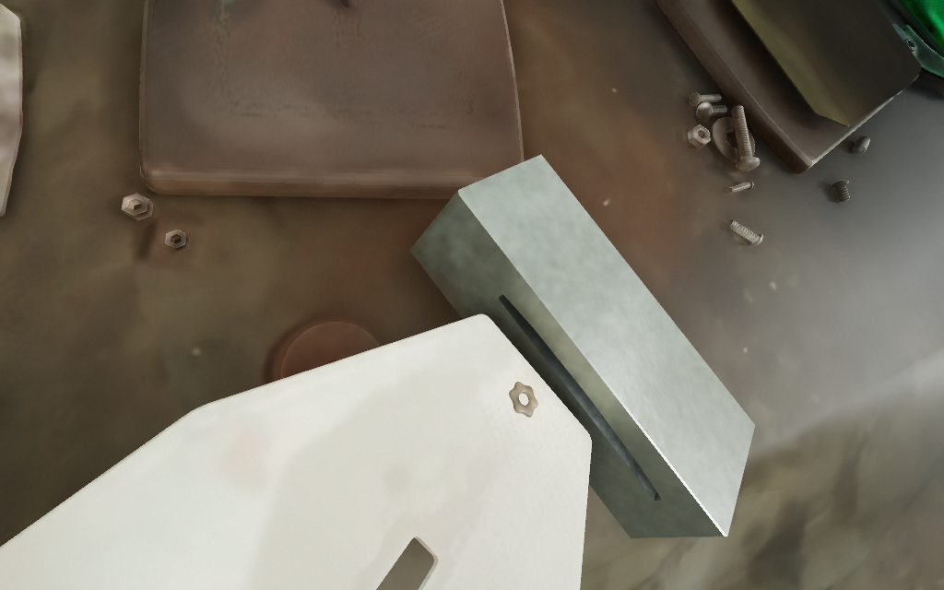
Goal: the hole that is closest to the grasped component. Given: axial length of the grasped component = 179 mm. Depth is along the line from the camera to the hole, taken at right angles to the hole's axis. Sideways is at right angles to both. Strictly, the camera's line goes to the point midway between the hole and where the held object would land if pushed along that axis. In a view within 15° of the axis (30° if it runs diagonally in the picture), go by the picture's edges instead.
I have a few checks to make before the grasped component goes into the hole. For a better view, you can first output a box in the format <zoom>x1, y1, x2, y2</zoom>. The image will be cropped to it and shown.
<zoom>200, 30, 760, 590</zoom>
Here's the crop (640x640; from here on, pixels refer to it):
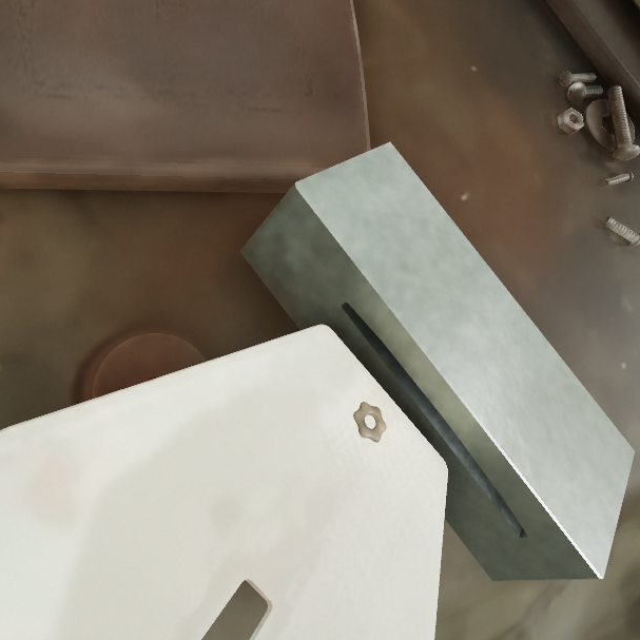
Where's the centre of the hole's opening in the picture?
(435, 418)
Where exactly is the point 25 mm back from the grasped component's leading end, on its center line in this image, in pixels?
(326, 480)
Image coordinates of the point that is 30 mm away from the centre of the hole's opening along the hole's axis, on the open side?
(359, 522)
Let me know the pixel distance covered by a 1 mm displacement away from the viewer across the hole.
3.3
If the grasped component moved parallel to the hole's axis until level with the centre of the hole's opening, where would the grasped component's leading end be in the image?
(395, 377)
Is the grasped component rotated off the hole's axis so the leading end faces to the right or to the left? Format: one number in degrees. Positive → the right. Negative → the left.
-7
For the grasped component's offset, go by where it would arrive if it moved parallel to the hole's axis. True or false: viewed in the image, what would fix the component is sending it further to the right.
True
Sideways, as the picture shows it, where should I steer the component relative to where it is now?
Further right
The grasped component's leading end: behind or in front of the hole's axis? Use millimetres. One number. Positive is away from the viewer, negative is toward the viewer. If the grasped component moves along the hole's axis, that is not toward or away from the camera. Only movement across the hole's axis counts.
-2.0
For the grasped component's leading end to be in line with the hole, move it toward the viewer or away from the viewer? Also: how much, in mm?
Away, 2.0 mm
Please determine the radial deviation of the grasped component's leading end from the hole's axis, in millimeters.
11.7 mm
